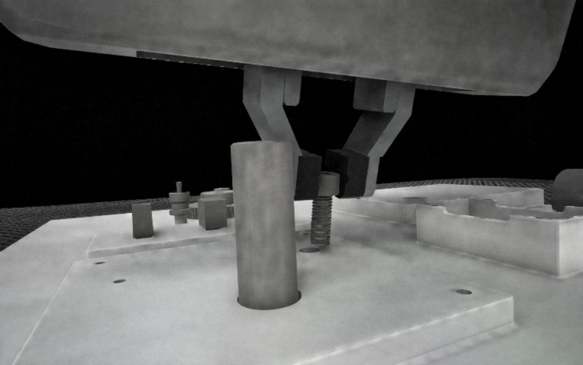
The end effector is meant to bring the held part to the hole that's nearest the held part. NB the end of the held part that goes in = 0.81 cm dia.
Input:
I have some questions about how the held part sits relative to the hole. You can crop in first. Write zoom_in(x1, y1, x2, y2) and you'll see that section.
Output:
zoom_in(270, 160, 370, 260)
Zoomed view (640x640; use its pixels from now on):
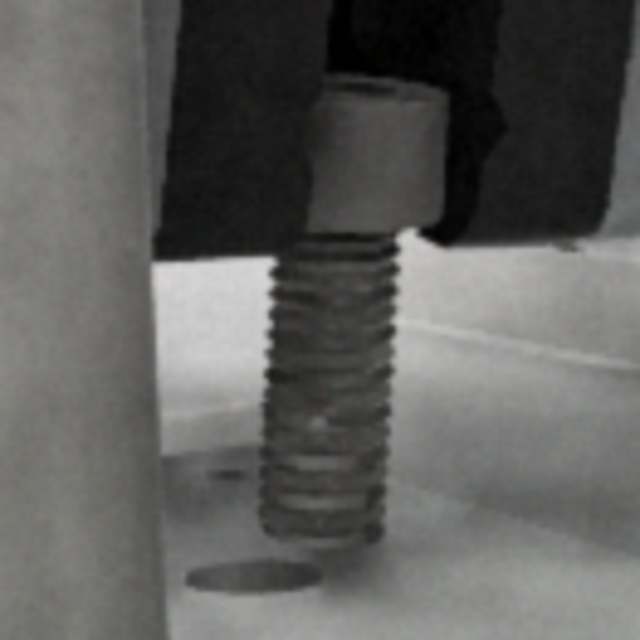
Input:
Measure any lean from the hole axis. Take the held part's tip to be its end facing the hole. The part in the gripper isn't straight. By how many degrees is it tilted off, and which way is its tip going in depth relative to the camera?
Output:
5°, tip away from the camera
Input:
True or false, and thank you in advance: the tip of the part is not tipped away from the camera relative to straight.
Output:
False
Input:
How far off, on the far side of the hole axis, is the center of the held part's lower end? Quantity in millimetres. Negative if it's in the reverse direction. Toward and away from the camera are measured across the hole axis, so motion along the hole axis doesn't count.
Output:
-0.1
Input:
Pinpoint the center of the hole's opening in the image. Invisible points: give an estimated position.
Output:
(254, 574)
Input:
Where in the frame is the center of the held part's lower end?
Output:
(320, 528)
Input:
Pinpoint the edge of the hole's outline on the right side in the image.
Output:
(325, 572)
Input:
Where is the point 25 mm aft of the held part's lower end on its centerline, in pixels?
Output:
(341, 140)
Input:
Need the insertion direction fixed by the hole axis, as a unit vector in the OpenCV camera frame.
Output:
[0.04, 1.00, 0.06]
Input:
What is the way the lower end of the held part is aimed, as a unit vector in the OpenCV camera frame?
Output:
[-0.04, 0.99, 0.15]
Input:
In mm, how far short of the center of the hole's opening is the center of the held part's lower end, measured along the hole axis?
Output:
2.9 mm
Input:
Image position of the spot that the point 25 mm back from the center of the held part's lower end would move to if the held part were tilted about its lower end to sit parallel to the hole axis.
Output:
(304, 136)
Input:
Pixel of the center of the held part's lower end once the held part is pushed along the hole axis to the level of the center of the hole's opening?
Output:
(322, 573)
